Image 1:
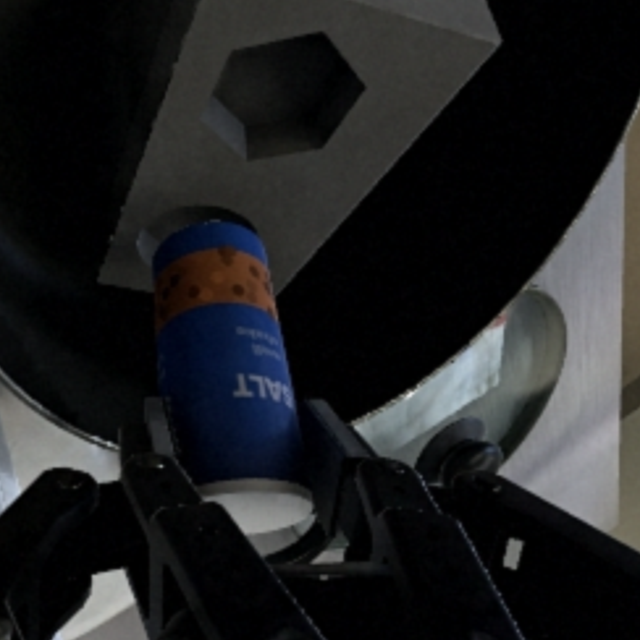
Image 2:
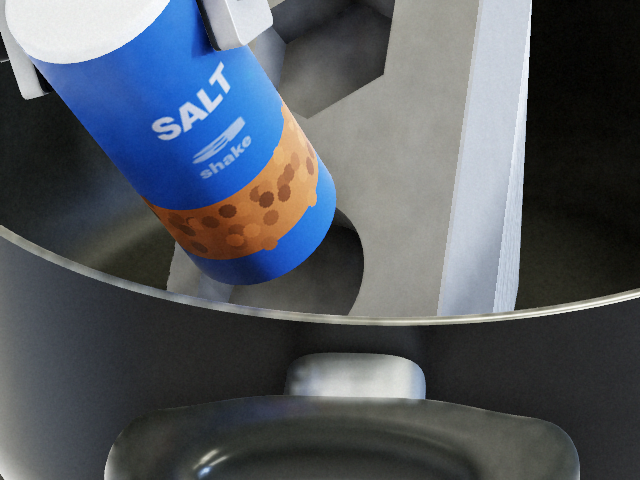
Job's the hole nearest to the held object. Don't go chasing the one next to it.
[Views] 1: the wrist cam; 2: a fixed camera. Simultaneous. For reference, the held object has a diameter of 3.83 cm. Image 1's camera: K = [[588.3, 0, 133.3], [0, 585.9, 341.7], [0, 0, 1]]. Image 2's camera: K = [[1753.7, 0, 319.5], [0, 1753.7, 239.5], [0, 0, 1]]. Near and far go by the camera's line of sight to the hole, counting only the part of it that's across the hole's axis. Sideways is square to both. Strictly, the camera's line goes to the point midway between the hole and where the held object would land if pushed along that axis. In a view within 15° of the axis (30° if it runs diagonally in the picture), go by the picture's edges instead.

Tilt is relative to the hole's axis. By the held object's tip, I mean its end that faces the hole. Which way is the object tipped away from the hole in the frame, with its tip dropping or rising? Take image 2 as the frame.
dropping

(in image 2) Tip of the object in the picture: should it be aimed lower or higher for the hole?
higher

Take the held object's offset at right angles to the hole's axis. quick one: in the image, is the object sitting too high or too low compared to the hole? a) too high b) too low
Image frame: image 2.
a

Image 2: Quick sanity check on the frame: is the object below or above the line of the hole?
Above

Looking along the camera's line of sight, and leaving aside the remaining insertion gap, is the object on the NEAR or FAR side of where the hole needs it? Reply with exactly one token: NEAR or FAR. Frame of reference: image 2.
FAR
